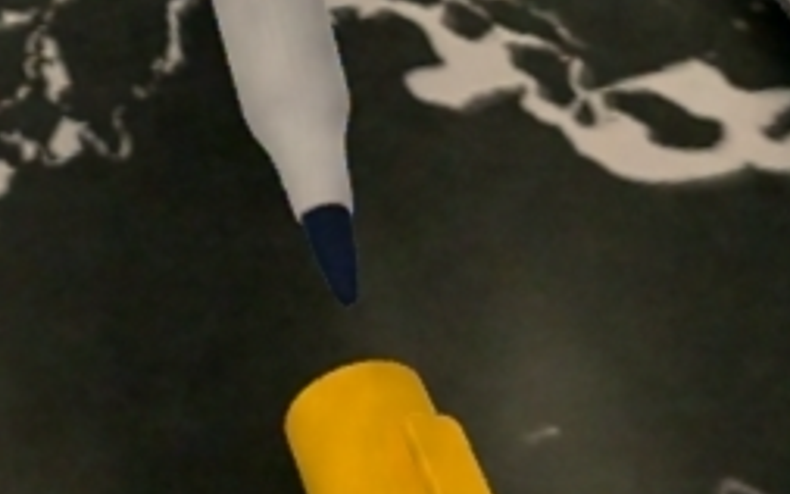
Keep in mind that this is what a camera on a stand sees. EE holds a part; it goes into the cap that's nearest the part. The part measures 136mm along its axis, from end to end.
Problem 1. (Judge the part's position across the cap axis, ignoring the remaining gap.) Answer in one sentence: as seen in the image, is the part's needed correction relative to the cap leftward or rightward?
Its needed correction is leftward.

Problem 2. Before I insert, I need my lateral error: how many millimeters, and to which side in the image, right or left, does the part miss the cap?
2.6 mm, right

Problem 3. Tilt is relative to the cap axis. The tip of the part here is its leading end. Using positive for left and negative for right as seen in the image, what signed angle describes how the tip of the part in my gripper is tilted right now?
7.2°

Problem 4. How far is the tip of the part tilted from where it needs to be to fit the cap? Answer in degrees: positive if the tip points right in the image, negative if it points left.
-7.2°

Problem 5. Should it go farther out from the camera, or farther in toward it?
Farther out from the camera, 8.7 mm.

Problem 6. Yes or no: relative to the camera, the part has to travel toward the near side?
No

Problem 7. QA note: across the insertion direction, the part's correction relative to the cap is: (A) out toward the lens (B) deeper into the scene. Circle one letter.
B

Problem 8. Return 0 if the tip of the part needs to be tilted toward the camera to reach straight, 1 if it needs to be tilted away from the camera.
0

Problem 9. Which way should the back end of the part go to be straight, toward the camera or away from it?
Away from the camera, by 14.9°.

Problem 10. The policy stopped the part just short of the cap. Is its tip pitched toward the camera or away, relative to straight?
Its tip is pitched away from the camera.
